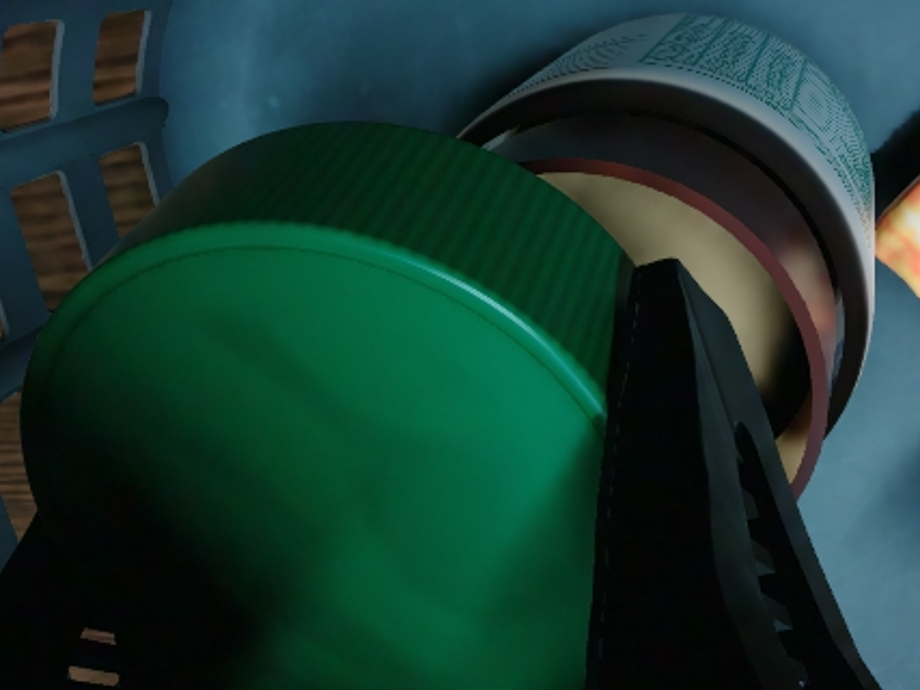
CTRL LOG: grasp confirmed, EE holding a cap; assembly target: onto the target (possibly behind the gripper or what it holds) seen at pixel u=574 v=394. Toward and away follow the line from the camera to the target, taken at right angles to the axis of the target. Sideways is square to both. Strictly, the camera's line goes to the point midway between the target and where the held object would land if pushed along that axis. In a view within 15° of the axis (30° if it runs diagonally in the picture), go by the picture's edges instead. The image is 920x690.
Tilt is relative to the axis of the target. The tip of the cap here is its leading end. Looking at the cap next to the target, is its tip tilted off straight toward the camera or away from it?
Its tip is tilted off toward the camera.
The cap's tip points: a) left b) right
a
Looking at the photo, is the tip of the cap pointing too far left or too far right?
It's pointing too far left.
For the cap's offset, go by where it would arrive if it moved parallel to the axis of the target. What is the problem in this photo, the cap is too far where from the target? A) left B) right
A
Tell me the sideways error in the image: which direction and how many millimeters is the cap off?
Left, 17.4 mm
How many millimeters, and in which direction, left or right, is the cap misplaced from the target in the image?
17.4 mm, left
